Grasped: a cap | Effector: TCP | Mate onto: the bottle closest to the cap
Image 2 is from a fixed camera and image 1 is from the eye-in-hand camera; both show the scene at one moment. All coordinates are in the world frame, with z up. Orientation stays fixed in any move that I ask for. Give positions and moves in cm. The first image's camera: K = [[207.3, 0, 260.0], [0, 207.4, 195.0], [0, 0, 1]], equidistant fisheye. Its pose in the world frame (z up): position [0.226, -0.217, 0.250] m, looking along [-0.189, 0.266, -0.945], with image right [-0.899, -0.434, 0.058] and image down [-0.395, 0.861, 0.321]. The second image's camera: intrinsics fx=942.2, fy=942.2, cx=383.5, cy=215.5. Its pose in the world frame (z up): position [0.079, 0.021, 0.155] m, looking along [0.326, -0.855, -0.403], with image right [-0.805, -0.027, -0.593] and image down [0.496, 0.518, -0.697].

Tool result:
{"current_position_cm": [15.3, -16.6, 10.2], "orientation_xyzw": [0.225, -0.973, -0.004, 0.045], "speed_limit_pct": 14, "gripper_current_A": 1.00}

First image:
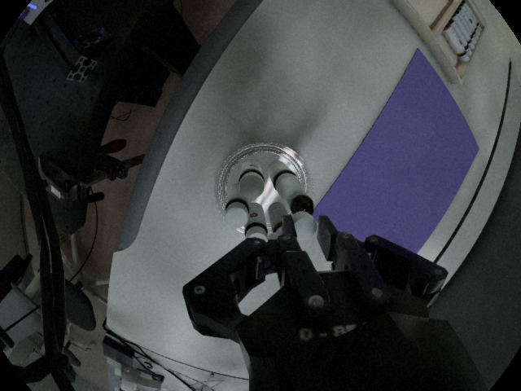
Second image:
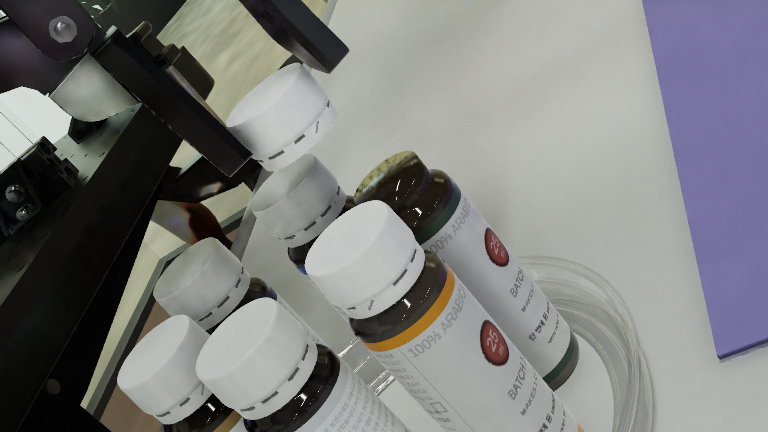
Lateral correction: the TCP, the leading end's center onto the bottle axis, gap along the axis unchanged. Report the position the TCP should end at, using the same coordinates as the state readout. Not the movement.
[14.6, -17.1, 10.2]
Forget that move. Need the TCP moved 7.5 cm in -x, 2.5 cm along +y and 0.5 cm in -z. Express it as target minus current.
[-7.5, 2.5, -0.5]
